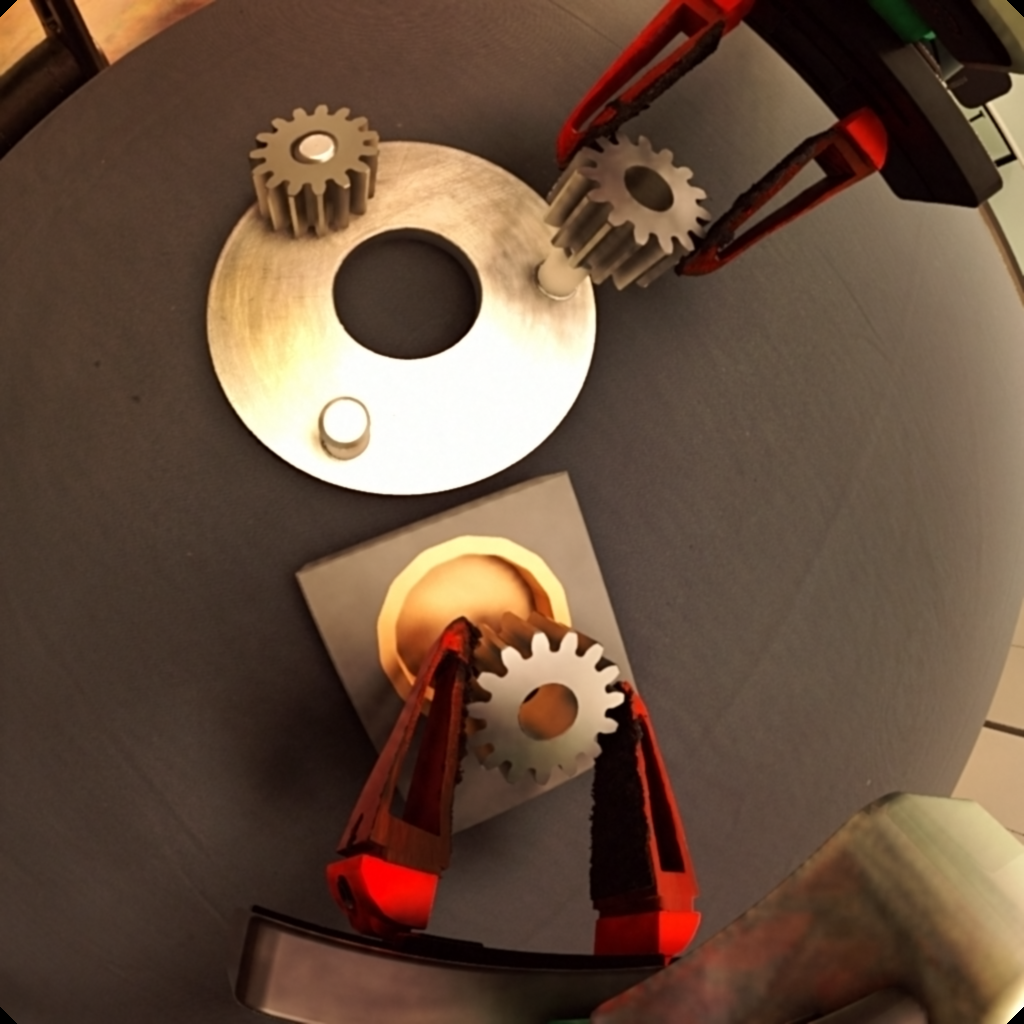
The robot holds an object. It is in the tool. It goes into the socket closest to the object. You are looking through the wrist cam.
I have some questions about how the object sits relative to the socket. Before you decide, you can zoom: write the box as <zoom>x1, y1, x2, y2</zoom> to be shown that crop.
<zoom>310, 500, 730, 920</zoom>
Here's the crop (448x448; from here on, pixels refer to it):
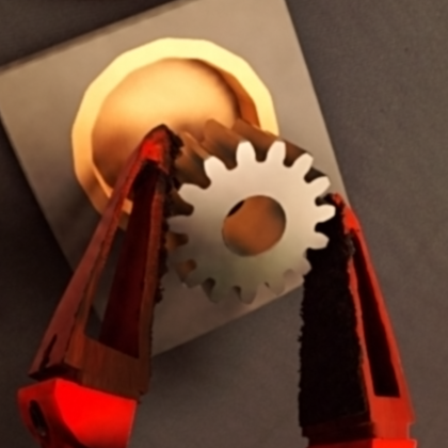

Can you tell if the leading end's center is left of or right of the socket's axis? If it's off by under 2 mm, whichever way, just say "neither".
Right

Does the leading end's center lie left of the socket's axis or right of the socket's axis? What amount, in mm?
11 mm right

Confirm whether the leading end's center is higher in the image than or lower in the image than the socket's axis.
Lower

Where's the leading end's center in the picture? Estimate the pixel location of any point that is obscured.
(220, 192)

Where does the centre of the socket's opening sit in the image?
(179, 144)

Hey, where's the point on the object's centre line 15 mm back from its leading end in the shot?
(239, 211)

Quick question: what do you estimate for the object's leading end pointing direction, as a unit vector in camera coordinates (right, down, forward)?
[-0.30, 0.00, 0.95]

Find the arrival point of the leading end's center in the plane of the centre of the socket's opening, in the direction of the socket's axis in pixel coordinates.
(217, 190)

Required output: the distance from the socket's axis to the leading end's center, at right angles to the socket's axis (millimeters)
17
